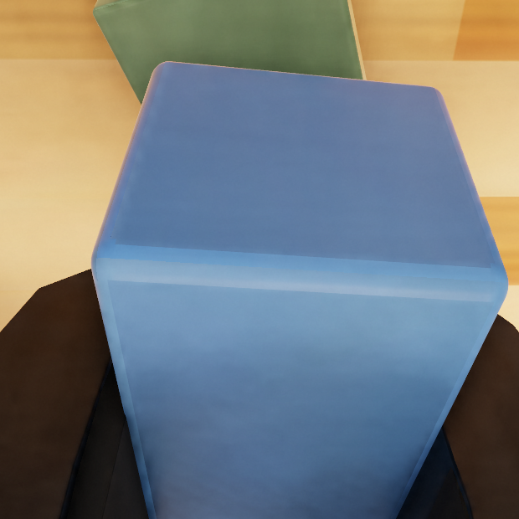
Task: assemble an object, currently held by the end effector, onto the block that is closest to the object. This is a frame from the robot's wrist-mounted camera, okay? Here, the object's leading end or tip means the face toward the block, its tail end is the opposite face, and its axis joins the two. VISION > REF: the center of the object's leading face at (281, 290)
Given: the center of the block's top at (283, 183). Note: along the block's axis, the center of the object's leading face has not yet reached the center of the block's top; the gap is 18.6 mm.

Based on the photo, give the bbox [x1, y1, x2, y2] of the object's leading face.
[153, 53, 444, 420]
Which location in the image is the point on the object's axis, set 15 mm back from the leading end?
(280, 378)
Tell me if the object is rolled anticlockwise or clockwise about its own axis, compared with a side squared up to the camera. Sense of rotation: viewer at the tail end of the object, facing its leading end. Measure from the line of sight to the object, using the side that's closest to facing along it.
Clockwise
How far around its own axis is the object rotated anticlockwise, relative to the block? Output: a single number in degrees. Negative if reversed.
-20.7
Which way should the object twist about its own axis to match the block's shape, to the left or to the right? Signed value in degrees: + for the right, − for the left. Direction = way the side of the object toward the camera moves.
-20.7
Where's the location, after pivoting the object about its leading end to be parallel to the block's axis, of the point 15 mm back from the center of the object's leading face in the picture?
(280, 384)
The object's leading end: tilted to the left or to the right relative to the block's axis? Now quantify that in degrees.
0.1 degrees right
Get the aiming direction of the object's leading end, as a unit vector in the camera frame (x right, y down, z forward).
[-0.03, -0.72, 0.69]
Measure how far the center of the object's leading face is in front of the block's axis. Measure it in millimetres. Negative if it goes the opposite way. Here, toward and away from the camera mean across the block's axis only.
-3.3
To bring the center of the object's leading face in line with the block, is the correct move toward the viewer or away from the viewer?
Toward
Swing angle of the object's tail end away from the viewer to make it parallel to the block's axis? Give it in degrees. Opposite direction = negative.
4.4
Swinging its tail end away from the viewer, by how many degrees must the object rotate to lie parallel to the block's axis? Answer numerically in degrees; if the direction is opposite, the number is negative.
4.4
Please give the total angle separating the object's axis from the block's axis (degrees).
4.4
